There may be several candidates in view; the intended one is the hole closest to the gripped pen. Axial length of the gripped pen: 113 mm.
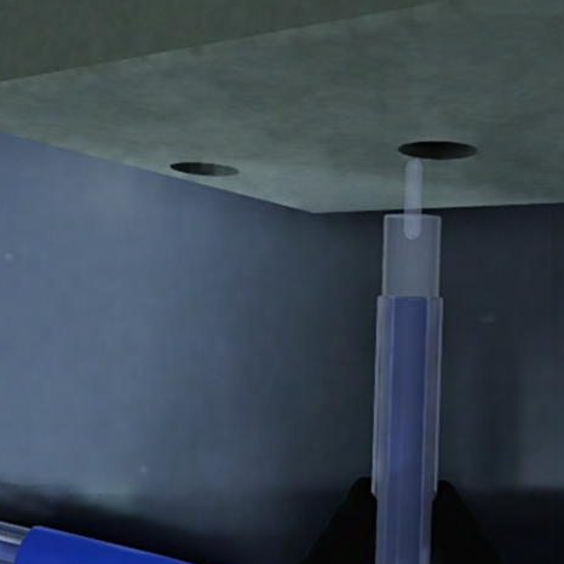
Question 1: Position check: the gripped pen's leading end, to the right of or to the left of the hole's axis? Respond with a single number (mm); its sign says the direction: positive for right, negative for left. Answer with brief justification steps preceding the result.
Leading end at (414, 158), hole at (438, 150)
Gap along the axis ≈ 0.2 mm
Pushed straight in, it lands at (414, 157)
Its miss has a component of 23.2 px left
Scale that way ≈ 7.67 px/mm
Offset = 23.2 / 7.67 = 3.0 mm
Answer: -3.0
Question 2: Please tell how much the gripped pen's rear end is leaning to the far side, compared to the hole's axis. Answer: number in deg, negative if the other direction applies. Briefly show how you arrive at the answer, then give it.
Leading end at (414, 158)
50 mm back along its center line: (403, 531)
If it were straight, that would be at (400, 538)
The difference has a component of 5.8 px to the far side
At about 2.02 px/mm, that's 5.8 / 2.02 = 2.9 mm
Its rear end leans asin(2.9 / 50) = 3° that way, so its leading end points to the near side
Answer: 3
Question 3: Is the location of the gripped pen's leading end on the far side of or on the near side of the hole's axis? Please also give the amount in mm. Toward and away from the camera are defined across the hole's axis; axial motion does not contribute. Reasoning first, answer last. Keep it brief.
Leading end at (414, 158), hole at (438, 150)
Gap along the axis ≈ 0.2 mm
Pushed straight in, it lands at (414, 157)
Its miss has a component of 7.3 px to the far side
Scale that way ≈ 1.69 px/mm
Offset = 7.3 / 1.69 = 4.3 mm
Answer: Far side, 4.3 mm
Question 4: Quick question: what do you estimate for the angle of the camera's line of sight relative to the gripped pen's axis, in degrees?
81°
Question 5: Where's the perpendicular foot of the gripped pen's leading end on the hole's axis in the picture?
(438, 152)
